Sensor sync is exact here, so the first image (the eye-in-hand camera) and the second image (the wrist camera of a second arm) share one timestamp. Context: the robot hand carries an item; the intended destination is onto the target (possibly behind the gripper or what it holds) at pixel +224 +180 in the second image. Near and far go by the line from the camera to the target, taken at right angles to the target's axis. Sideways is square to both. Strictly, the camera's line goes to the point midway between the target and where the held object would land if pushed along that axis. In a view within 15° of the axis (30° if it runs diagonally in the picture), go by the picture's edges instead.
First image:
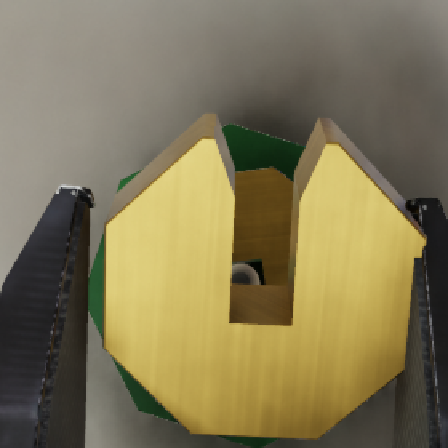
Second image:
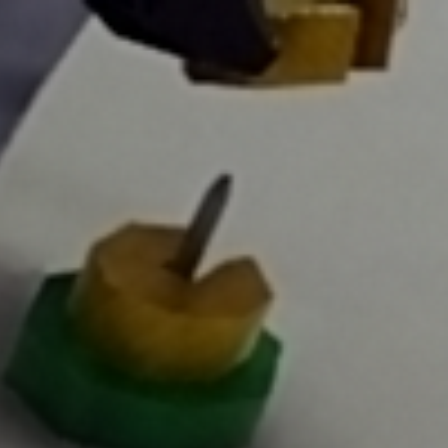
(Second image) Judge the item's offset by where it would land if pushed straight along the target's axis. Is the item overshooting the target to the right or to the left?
right

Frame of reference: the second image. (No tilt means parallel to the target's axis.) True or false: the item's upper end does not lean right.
true

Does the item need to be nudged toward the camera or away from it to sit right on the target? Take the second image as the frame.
Away from it

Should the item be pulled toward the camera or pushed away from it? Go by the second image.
pushed

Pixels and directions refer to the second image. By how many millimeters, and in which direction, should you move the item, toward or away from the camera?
3.8 mm away from the camera
